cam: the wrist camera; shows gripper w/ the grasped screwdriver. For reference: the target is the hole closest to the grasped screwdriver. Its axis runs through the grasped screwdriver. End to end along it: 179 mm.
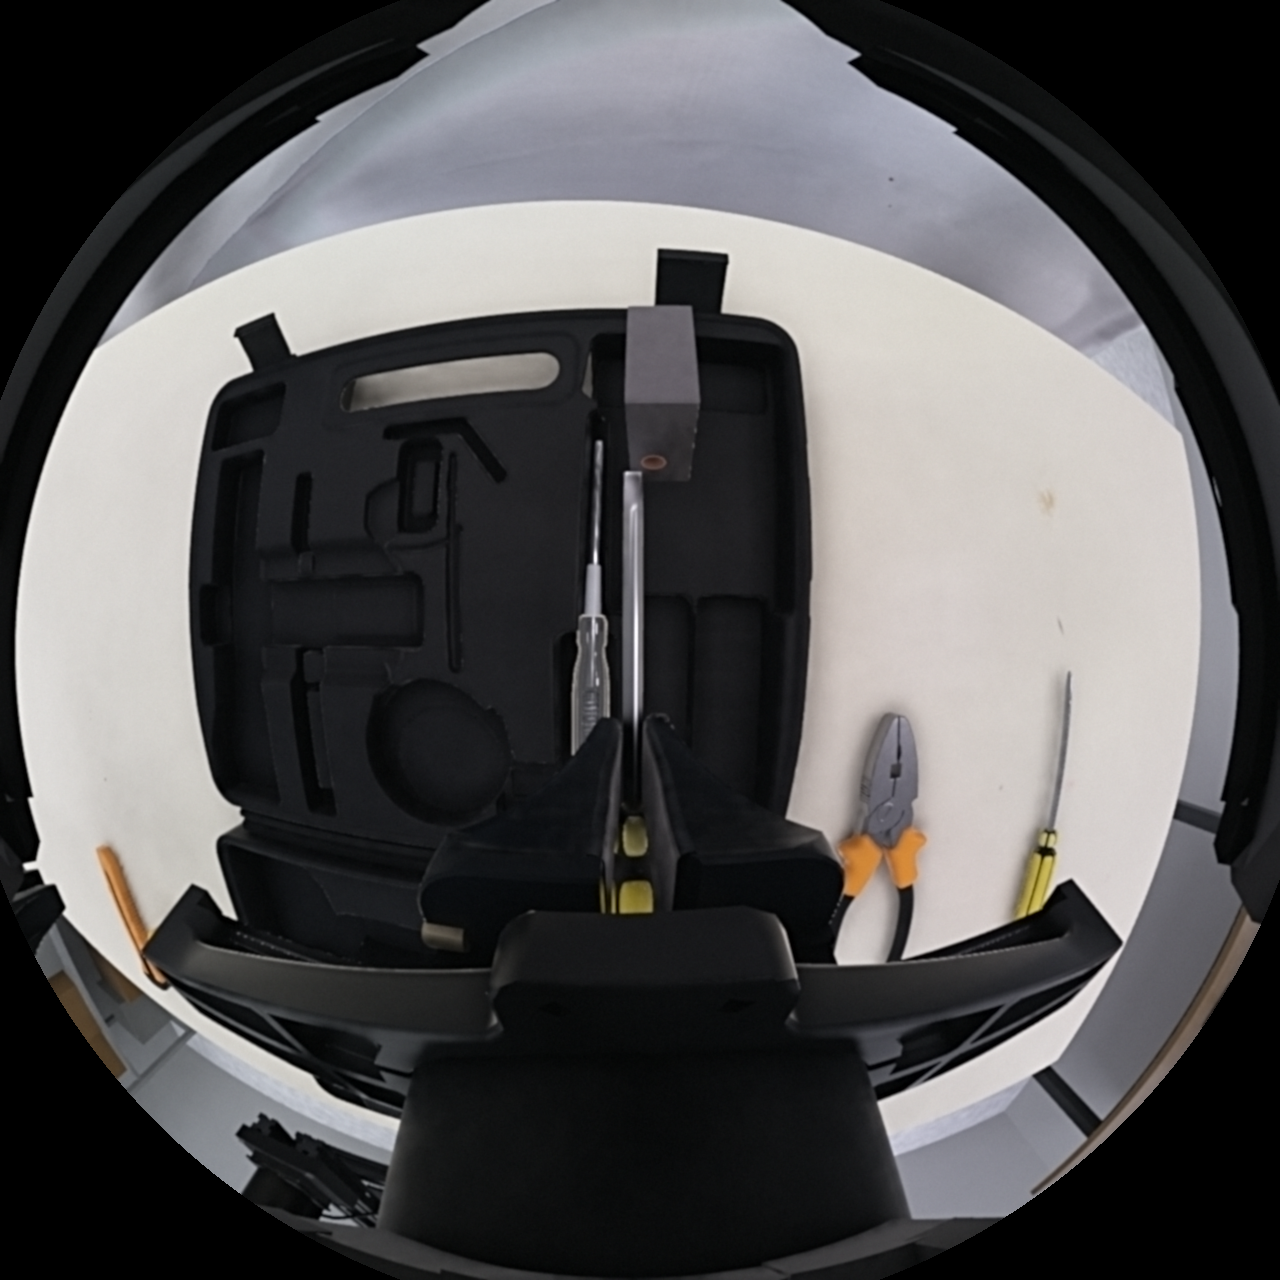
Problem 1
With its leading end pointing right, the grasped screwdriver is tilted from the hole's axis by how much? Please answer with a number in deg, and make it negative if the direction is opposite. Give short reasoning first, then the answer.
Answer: Leading end at [633, 472]
50 mm back along its center line: [632, 658]
If it were straight, that would be at [631, 655]
The difference has a component of 0.8 px right
At about 4.03 px/mm, that's 0.8 / 4.03 = 0.2 mm
Its rear end leans asin(0.2 / 50) = 0° that way
Answer: 0
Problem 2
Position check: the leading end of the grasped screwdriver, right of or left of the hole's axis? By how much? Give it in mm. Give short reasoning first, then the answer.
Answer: Leading end at [633, 472], hole at [653, 462]
Gap along the axis ≈ 0.5 mm
Pushed straight in, it lands at [633, 471]
Its miss has a component of 20.1 px left
Scale that way ≈ 3.74 px/mm
Offset = 20.1 / 3.74 = 5.4 mm
Answer: left, 5.4 mm
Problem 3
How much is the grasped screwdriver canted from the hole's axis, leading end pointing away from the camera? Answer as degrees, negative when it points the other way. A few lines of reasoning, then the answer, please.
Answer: If it were straight, the grasped screwdriver would be seen about 58° from end-on
It's seen about 68° from end-on
Its rear end leans 68 - 58 = 10° farther from the camera, so its leading end points closer to the camera
Answer: -10
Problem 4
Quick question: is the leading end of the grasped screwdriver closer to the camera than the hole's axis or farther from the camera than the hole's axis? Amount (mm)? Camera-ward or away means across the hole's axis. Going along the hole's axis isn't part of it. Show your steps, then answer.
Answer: Leading end at [633, 472], hole at [653, 462]
Gap along the axis ≈ 0.5 mm
Pushed straight in, it lands at [633, 471]
Its miss has a component of 9.1 px farther from the camera
Scale that way ≈ 1.97 px/mm
Offset = 9.1 / 1.97 = 4.6 mm
Answer: farther, 4.6 mm
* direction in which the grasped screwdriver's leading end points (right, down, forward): [0.00, -1.00, 0.03]
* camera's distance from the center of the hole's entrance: 12.7 cm
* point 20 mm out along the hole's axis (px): [653, 530]
